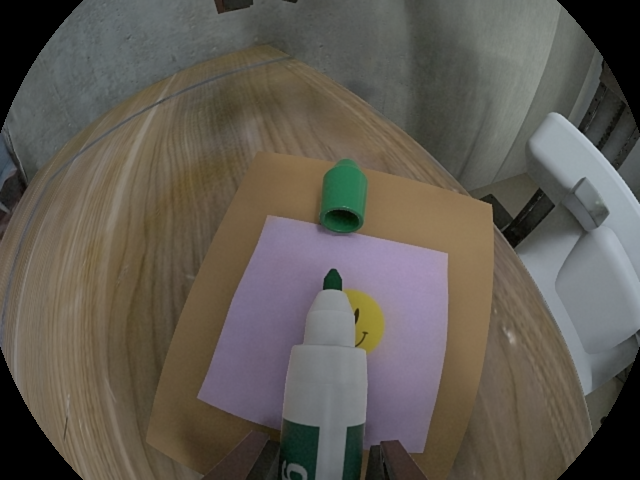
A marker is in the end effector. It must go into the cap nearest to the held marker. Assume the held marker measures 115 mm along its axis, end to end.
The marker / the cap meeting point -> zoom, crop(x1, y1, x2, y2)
crop(170, 160, 450, 440)
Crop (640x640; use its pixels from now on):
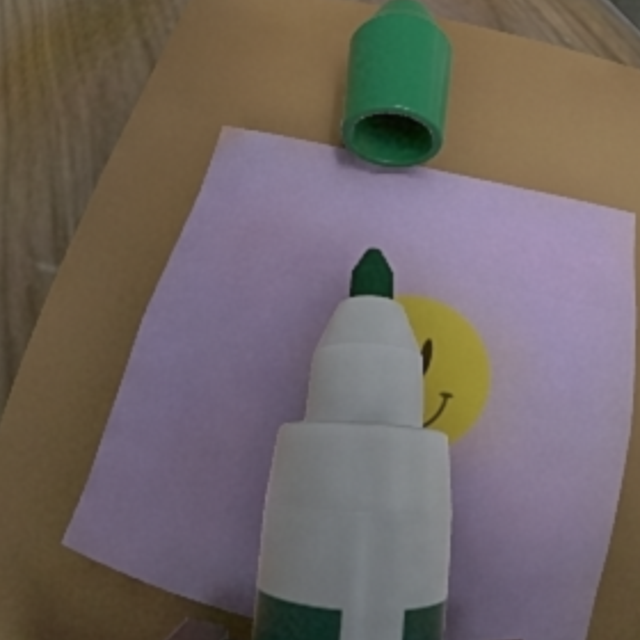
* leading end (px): (373, 250)
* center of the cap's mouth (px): (391, 140)
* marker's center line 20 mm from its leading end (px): (363, 423)
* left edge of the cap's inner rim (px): (350, 135)
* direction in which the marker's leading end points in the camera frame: [0.07, -0.83, 0.56]
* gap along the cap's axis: 22 mm
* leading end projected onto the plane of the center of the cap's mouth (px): (391, 101)
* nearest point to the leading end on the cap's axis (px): (375, 278)
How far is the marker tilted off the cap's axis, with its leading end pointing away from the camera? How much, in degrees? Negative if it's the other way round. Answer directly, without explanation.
+2.7
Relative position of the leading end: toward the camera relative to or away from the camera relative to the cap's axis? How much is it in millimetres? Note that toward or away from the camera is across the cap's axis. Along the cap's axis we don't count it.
9 mm toward
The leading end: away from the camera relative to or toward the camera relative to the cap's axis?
toward
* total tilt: 4.7°
